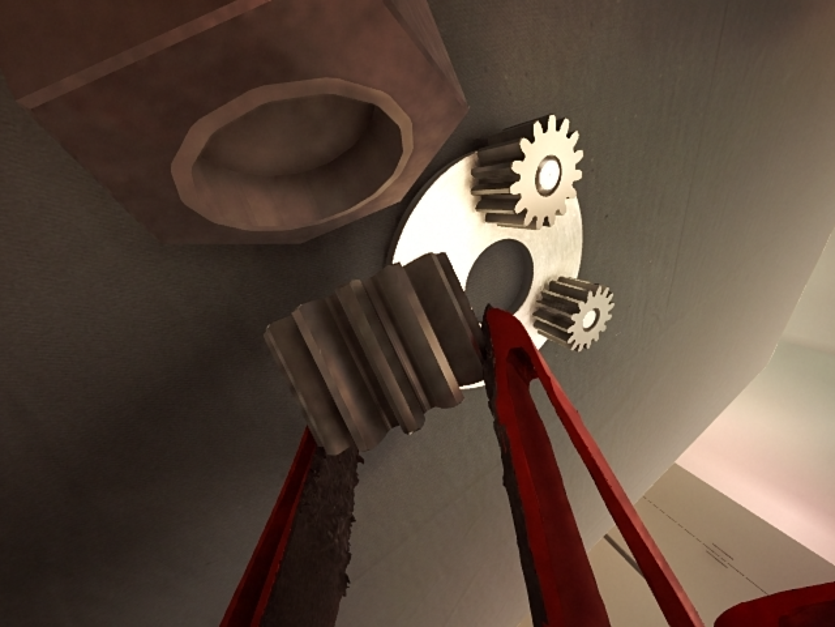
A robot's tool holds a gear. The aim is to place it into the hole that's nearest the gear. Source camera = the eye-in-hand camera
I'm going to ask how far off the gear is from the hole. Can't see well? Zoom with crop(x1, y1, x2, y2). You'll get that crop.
crop(40, 0, 560, 520)
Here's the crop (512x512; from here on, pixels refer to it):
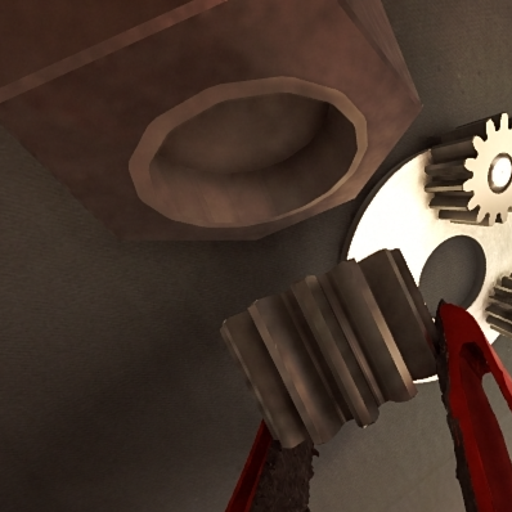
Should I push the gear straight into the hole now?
Not yet. Swing the gear's tail end 2.8° to the left, pivoting on its leading end. Then push it straight in.
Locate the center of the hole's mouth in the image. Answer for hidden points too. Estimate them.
[268, 176]
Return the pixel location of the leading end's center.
[315, 288]
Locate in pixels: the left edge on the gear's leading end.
[225, 328]
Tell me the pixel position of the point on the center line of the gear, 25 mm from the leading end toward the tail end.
[361, 385]
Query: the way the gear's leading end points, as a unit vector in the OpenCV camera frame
[-0.42, -0.90, -0.04]
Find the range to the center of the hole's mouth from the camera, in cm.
7.2 cm
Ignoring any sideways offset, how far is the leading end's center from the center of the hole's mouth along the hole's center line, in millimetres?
28 mm
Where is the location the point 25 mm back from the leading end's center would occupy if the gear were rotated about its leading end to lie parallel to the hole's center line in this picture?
[357, 387]
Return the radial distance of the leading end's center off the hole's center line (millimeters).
0 mm
